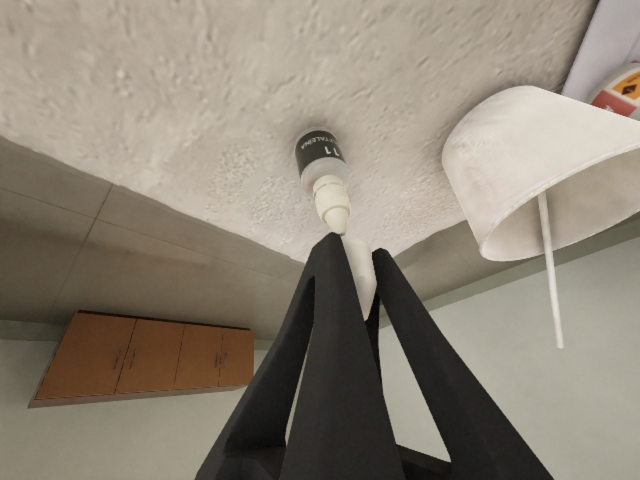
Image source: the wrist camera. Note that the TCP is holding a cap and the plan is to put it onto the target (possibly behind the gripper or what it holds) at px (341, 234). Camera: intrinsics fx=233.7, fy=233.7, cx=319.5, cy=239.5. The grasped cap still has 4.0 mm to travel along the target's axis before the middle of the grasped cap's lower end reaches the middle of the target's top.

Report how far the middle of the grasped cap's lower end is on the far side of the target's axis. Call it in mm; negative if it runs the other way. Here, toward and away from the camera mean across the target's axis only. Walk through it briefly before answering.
Leading end at (344, 251), target at (341, 234)
Gap along the axis ≈ 4.0 mm
Pushed straight on, it lands at (342, 242)
Its miss has a component of 8.0 px away from the camera
Scale that way ≈ 1.49 px/mm
Offset = 8.0 / 1.49 = 5.4 mm
Answer: +5.4

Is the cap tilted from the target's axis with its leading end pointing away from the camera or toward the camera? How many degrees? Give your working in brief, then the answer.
Leading end at (344, 251)
10 mm back along its center line: (347, 275)
If it were straight, that would be at (351, 274)
The difference has a component of 0.0 px toward the camera
At about 1.23 px/mm, that's 0.0 / 1.23 = 0.0 mm
Its tail end leans asin(0.0 / 10) = 0° that way
Answer: 0°

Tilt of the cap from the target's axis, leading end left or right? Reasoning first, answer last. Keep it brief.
Leading end at (344, 251)
10 mm back along its center line: (347, 275)
If it were straight, that would be at (351, 274)
The difference has a component of 3.1 px left
At about 2.84 px/mm, that's 3.1 / 2.84 = 1.1 mm
Its tail end leans asin(1.1 / 10) = 6° that way, so its leading end points right
Answer: right
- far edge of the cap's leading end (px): (348, 263)
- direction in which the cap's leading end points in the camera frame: [-0.05, -0.82, 0.56]
